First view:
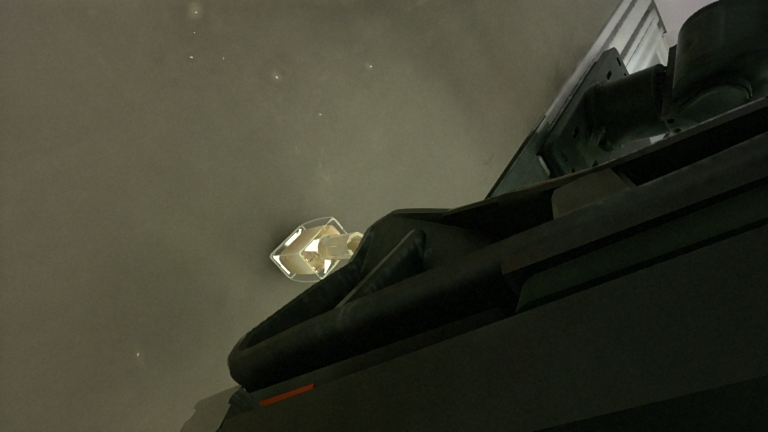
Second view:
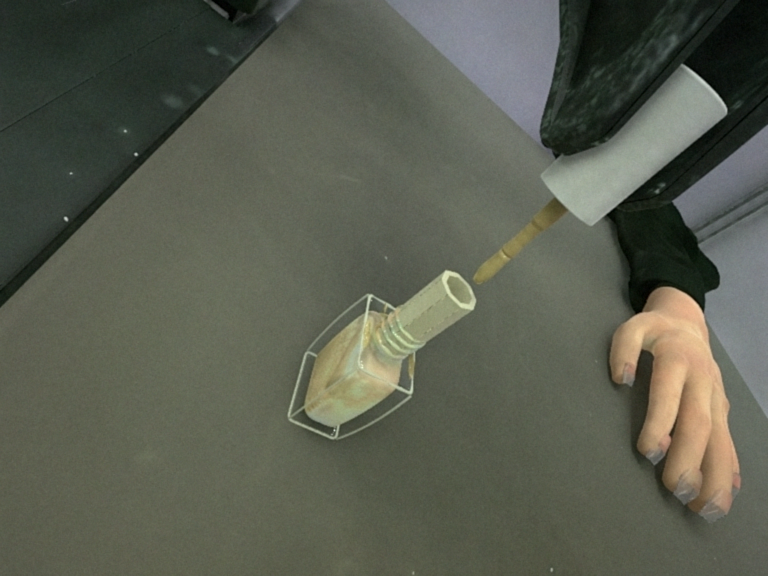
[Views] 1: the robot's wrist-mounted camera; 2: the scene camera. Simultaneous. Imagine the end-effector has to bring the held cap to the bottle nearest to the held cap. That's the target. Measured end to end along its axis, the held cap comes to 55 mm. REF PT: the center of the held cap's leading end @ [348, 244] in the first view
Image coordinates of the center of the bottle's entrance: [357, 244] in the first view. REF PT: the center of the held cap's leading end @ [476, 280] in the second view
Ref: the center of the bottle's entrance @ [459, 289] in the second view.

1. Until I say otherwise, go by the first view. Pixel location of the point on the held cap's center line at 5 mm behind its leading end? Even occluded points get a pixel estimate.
[354, 245]
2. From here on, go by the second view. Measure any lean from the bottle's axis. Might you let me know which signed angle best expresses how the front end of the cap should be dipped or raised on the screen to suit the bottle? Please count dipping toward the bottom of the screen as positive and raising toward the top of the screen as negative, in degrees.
-5°
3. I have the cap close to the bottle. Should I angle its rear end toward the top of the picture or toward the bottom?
Bottom
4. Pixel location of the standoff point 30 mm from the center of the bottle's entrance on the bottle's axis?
[569, 207]
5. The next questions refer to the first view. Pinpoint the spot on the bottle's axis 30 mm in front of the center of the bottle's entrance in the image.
[401, 240]
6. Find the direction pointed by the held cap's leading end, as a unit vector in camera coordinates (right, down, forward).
[-0.55, 0.02, 0.84]
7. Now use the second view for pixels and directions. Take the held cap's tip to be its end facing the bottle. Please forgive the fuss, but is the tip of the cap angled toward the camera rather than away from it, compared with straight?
Yes
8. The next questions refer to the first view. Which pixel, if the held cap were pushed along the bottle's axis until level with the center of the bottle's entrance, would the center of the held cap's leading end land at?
[345, 245]
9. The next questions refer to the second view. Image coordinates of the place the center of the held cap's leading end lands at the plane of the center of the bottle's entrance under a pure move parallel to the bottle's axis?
[470, 285]
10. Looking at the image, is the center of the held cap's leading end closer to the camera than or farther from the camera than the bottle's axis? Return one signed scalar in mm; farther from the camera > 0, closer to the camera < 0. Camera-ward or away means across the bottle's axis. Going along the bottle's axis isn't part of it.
5.9
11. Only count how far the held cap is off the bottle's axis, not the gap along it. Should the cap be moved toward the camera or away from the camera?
toward the camera
